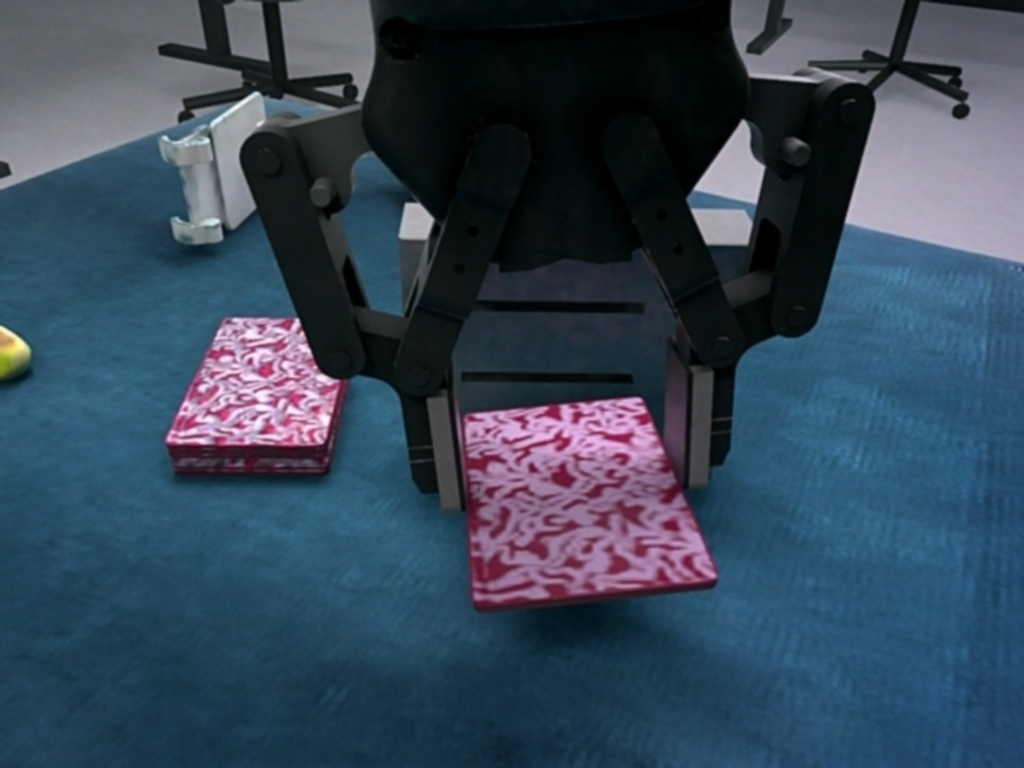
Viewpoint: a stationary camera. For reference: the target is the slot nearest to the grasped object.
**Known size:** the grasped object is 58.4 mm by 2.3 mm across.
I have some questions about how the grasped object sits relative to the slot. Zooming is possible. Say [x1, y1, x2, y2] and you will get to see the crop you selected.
[250, 248, 770, 768]
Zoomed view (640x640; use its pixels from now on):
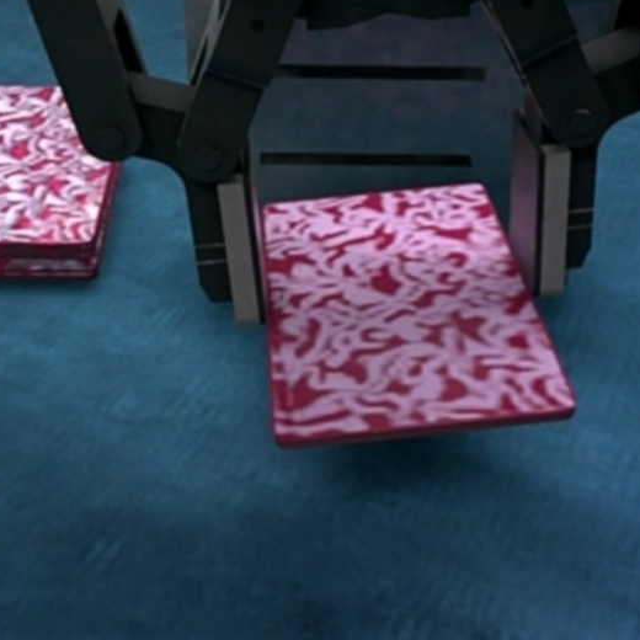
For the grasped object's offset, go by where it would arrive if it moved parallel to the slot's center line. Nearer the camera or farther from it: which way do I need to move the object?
Farther from it.
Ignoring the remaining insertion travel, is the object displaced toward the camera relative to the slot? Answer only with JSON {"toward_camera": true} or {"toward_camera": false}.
{"toward_camera": true}
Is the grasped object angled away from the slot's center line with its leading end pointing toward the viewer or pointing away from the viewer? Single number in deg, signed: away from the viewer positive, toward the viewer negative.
7.2
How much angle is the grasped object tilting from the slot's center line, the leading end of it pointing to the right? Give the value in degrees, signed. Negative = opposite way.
-3.8
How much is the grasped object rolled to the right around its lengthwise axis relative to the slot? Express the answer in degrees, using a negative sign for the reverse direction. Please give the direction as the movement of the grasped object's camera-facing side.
-5.5
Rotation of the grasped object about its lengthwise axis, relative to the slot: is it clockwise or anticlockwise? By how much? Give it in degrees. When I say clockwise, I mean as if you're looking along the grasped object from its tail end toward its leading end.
5.5° anticlockwise
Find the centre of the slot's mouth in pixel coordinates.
[367, 159]
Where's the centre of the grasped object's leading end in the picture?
[372, 197]
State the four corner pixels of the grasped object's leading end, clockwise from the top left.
[264, 204], [479, 182], [479, 190], [265, 211]
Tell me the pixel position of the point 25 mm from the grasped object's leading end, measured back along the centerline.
[384, 248]
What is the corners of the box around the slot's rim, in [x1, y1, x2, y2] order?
[259, 152, 474, 166]
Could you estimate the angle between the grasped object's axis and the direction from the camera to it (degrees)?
30.7
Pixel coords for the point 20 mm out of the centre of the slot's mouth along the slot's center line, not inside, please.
[371, 203]
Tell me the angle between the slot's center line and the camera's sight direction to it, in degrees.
35.6
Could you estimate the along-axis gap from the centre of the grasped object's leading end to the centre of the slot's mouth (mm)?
21.3
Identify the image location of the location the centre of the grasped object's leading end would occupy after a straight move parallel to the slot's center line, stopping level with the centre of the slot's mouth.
[367, 150]
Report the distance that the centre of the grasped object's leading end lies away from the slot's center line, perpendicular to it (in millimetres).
3.0
